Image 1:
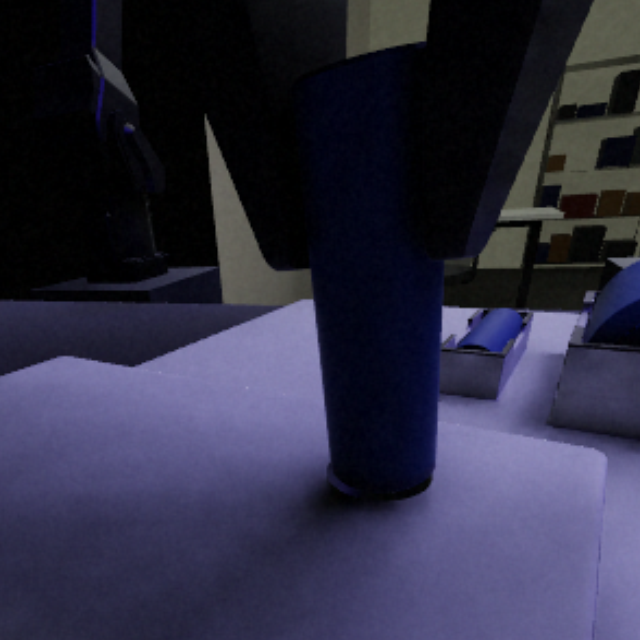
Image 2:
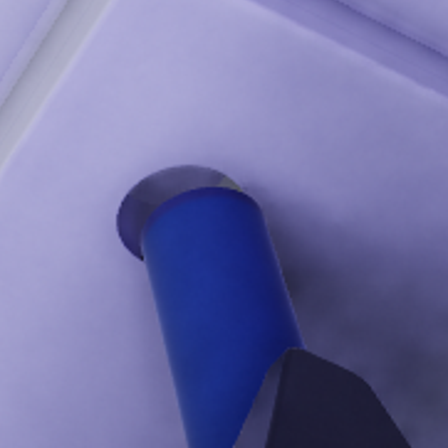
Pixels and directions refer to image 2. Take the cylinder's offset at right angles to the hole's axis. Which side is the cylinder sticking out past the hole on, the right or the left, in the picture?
right
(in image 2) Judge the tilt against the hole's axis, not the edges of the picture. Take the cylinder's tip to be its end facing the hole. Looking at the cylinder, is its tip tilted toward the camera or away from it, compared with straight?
toward
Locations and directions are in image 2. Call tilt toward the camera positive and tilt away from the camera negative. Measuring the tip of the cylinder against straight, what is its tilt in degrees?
+6°
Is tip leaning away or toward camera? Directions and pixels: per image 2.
toward
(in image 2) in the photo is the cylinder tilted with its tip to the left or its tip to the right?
left
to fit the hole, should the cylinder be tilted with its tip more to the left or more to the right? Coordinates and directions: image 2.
right
